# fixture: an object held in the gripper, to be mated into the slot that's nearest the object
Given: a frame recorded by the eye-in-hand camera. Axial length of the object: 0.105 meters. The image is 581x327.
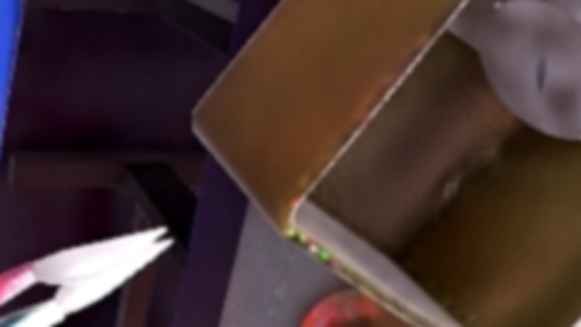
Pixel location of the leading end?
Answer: (169, 234)
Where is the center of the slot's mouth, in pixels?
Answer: (541, 70)
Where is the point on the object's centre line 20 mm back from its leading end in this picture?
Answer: (101, 267)
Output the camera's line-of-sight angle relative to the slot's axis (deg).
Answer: 53
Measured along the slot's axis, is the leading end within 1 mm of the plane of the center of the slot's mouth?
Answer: no
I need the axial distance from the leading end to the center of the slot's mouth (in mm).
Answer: 105.3
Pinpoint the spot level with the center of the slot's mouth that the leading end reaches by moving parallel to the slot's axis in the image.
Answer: (529, 64)
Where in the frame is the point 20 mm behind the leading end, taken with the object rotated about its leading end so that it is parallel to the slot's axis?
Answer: (99, 267)
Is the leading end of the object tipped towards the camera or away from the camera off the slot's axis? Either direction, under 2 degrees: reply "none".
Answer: towards
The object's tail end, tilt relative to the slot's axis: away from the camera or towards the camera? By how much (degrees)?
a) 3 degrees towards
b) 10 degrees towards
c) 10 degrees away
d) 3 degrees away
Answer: c
